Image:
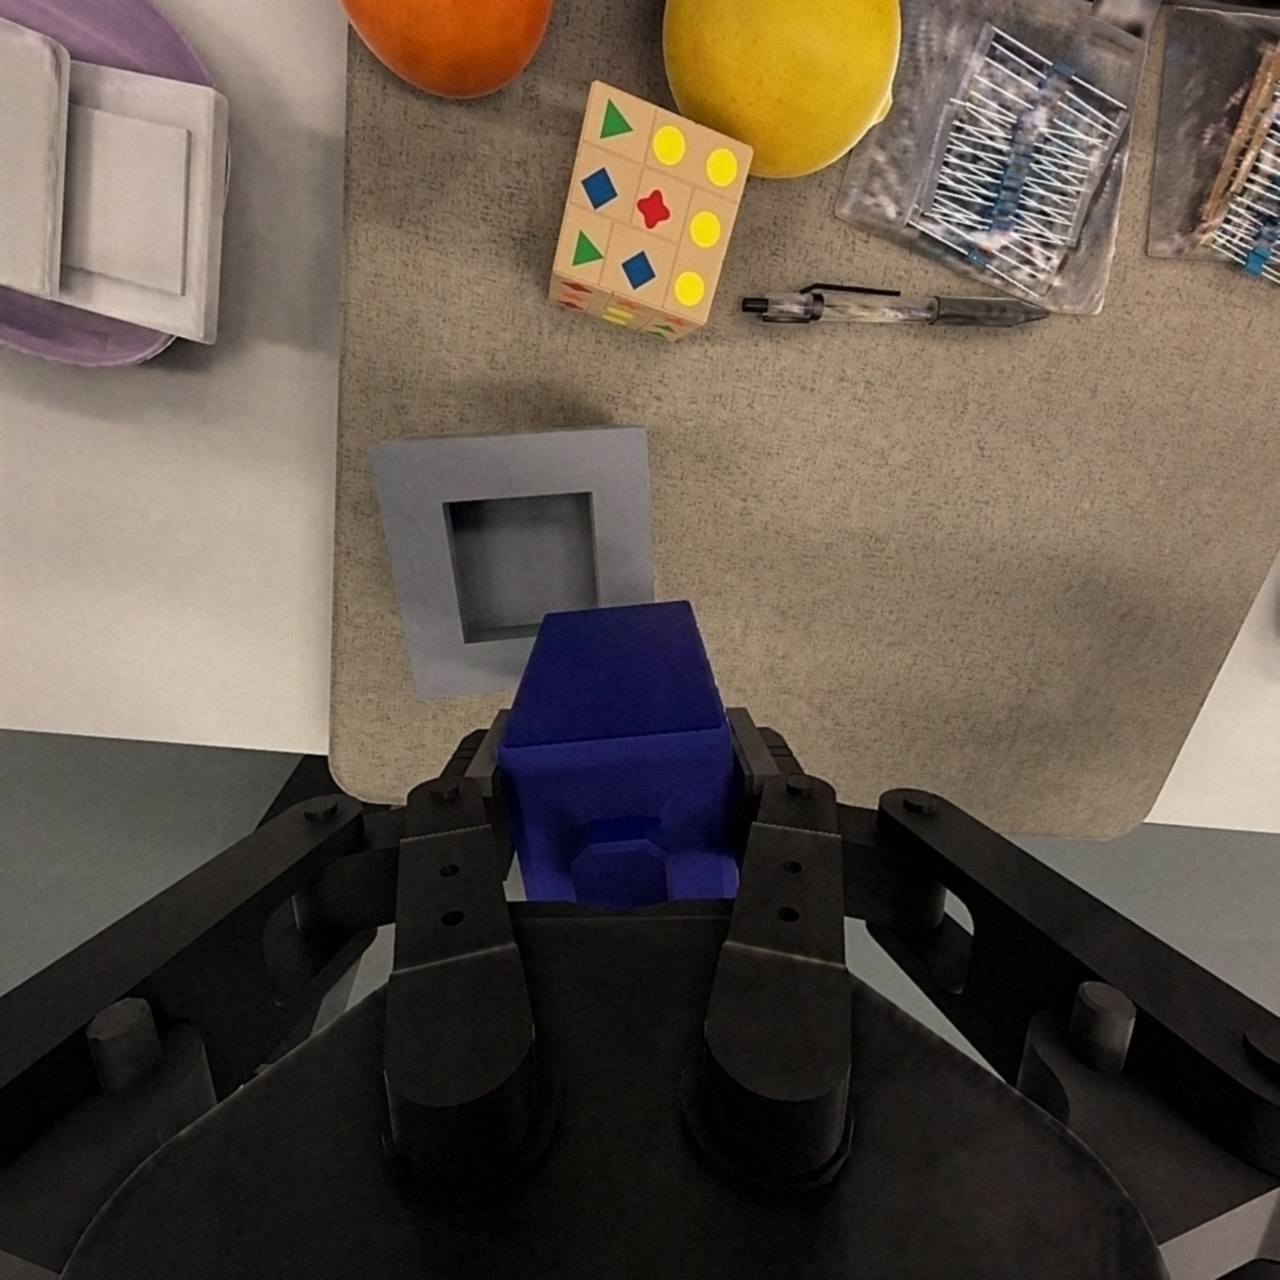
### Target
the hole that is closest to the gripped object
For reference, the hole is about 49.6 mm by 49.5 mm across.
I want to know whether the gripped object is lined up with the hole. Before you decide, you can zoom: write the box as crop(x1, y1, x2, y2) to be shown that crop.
crop(170, 360, 810, 1000)
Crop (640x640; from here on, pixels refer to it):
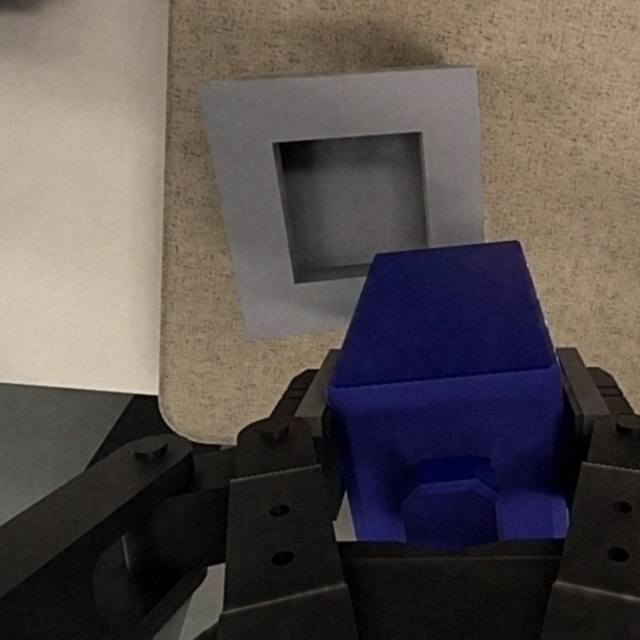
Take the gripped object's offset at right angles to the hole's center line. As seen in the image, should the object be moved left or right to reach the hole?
Left
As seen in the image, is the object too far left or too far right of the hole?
Too far right
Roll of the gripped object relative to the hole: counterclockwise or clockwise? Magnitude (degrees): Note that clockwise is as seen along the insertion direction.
2.4° counterclockwise
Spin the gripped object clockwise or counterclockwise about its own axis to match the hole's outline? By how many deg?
2.4° clockwise
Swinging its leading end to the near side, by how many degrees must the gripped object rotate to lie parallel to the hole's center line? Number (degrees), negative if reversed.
-0.3
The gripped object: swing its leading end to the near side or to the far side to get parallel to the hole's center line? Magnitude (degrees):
0.3° to the far side
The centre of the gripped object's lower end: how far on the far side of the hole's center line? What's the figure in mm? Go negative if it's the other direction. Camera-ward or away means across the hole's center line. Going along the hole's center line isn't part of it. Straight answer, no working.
31
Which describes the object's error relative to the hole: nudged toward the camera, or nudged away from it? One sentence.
It's nudged away from the camera.
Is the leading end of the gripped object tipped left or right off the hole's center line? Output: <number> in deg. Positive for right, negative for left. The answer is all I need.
8.2
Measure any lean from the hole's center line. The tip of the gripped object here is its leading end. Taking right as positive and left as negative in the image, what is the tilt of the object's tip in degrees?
8.2°
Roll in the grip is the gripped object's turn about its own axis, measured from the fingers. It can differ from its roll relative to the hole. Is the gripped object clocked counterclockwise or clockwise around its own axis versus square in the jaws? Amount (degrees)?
5.5° counterclockwise
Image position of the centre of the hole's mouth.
(356, 209)
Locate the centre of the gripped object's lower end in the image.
(454, 312)
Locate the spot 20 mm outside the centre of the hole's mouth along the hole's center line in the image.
(356, 223)
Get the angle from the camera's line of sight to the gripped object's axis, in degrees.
24.3
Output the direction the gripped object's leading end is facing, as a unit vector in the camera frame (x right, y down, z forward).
[-0.02, -0.36, 0.93]
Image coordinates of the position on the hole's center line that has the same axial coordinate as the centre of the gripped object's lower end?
(356, 236)
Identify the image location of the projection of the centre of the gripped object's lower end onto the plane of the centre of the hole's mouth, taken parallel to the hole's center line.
(440, 276)
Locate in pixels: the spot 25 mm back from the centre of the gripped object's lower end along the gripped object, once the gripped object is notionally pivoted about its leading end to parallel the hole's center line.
(467, 347)
